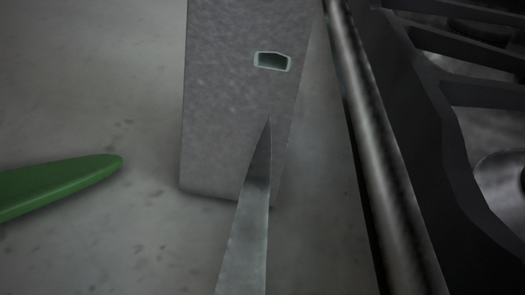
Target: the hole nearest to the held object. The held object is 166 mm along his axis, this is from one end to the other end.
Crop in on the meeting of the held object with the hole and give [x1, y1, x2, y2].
[190, 30, 350, 190]
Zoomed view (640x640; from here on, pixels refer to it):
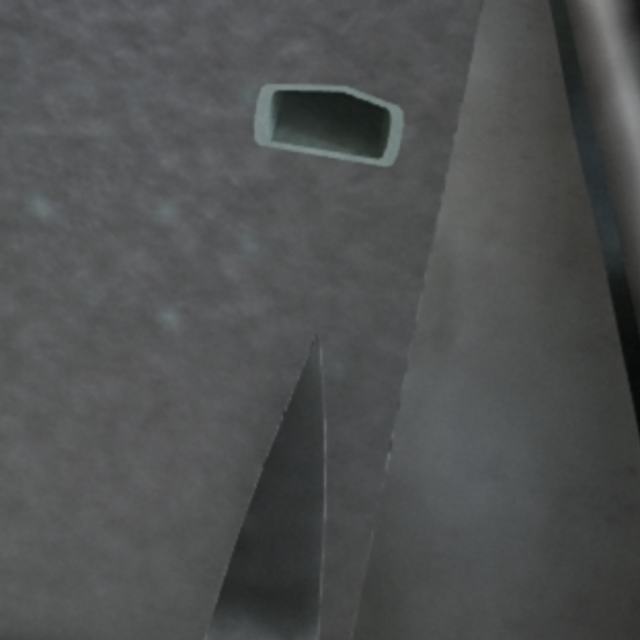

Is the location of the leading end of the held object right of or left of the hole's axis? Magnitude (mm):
1.8 mm right

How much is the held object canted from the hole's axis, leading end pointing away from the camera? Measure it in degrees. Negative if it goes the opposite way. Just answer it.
-1.7

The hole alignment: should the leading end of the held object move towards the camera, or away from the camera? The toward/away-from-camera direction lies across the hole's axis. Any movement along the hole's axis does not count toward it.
towards

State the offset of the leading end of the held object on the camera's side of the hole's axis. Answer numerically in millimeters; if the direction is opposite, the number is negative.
-5.9
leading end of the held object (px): [317, 336]
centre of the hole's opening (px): [329, 120]
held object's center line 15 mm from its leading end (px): [296, 468]
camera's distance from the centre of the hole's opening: 13.3 cm
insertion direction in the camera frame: [0.09, -0.55, 0.83]
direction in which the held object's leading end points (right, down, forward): [0.09, -0.57, 0.82]
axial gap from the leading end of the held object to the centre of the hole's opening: 21.5 mm
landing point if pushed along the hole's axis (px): [340, 197]
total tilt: 1.7°
